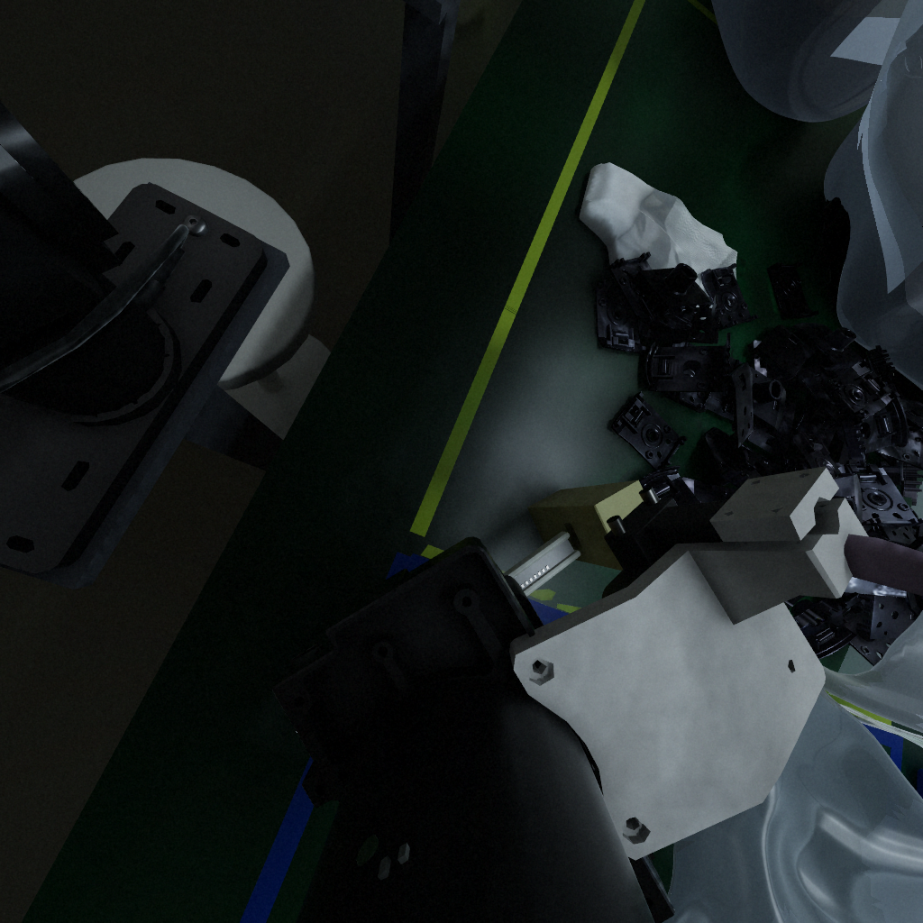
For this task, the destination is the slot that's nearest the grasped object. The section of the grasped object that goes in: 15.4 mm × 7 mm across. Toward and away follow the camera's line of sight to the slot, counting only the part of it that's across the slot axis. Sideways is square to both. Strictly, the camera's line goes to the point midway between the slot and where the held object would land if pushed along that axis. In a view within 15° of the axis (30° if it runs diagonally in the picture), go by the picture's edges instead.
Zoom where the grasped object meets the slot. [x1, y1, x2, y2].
[480, 490, 600, 610]
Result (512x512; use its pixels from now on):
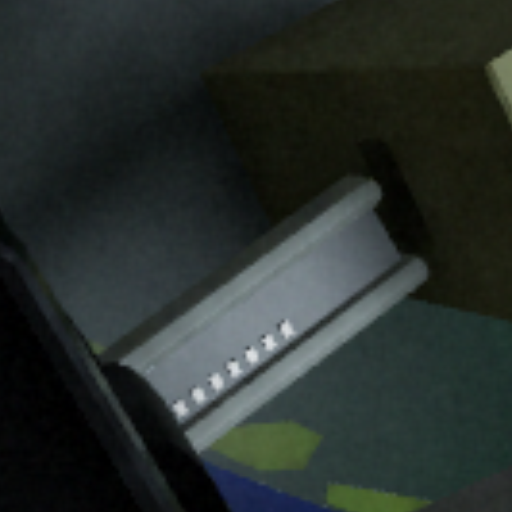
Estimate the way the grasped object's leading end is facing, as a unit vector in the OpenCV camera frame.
[0.83, -0.49, 0.27]
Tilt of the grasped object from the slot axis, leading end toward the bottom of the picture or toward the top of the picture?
Up
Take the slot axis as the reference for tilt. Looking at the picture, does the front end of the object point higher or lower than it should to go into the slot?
higher
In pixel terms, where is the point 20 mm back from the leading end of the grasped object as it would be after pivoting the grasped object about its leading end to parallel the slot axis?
(267, 296)
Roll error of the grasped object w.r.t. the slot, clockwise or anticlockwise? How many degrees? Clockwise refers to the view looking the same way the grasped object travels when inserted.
0.3° anticlockwise
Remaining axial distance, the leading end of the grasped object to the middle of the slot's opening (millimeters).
3 mm
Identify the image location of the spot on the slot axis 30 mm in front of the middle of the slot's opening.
(209, 305)
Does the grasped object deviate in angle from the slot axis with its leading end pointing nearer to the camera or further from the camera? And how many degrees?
3.0° nearer
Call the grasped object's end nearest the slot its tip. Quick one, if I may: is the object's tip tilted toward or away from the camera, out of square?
Toward
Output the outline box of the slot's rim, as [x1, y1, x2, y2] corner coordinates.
[354, 138, 440, 254]
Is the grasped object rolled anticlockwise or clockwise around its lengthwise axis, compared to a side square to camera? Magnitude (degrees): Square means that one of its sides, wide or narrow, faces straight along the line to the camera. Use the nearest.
21.4° clockwise
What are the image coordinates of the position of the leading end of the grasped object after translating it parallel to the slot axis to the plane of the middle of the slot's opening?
(410, 211)
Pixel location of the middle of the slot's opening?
(396, 195)
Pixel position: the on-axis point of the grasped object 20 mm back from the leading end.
(273, 310)
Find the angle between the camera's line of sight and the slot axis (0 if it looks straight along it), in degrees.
63.4
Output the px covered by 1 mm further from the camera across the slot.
3.5
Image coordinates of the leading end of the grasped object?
(392, 222)
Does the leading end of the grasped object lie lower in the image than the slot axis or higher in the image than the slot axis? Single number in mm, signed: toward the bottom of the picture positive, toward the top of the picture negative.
3
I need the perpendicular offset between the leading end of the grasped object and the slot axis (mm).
3
